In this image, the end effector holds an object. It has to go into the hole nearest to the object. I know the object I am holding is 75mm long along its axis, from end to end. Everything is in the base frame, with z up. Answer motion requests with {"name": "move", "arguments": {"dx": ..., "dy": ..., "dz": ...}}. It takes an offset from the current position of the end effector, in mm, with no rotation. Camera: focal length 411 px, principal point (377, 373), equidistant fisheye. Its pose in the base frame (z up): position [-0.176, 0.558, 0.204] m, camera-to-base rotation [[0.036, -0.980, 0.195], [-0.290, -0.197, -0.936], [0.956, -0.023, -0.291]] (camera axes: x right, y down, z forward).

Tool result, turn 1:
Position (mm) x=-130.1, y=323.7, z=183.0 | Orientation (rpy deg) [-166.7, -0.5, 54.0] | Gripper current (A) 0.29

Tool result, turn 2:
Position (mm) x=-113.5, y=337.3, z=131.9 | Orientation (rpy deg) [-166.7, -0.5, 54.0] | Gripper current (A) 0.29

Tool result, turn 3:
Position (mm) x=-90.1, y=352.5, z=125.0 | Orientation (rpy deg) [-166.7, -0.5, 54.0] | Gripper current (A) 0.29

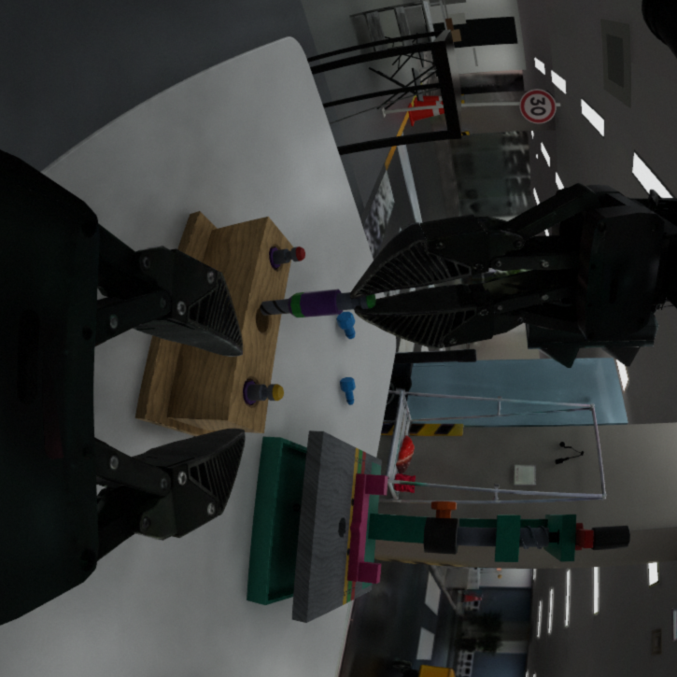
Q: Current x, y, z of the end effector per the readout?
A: x=-90.1, y=352.5, z=125.0
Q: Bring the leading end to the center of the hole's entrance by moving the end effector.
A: {"name": "move", "arguments": {"dx": -4.9, "dy": -7.7, "dz": -1.5}}
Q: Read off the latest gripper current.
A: 0.29 A
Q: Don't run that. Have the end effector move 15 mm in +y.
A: {"name": "move", "arguments": {"dx": 0.0, "dy": 15.0, "dz": 0.0}}
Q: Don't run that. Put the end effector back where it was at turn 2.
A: {"name": "move", "arguments": {"dx": -23.4, "dy": -15.2, "dz": 6.9}}
